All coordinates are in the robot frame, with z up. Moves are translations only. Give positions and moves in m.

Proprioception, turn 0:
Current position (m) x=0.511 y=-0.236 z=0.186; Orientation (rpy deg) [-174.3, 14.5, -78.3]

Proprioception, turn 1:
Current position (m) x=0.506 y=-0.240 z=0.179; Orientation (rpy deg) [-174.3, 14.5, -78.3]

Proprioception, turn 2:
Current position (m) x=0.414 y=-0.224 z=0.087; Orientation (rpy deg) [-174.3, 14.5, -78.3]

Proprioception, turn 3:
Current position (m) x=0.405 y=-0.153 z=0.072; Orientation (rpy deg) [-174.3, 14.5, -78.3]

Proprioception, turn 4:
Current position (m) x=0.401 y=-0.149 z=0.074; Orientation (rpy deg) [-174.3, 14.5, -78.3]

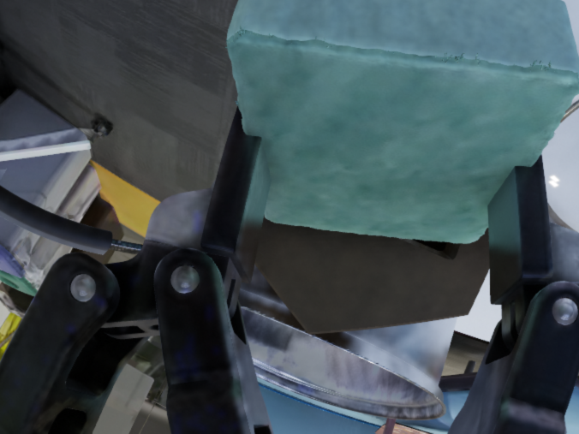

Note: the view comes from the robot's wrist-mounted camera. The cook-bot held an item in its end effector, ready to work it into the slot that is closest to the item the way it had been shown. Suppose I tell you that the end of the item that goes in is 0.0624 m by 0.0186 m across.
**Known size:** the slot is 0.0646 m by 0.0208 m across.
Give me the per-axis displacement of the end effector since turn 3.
x=-0.004 y=0.004 z=0.002

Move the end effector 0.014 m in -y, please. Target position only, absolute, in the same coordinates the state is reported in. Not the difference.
x=0.401 y=-0.163 z=0.074

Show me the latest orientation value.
[-174.3, 14.5, -78.3]
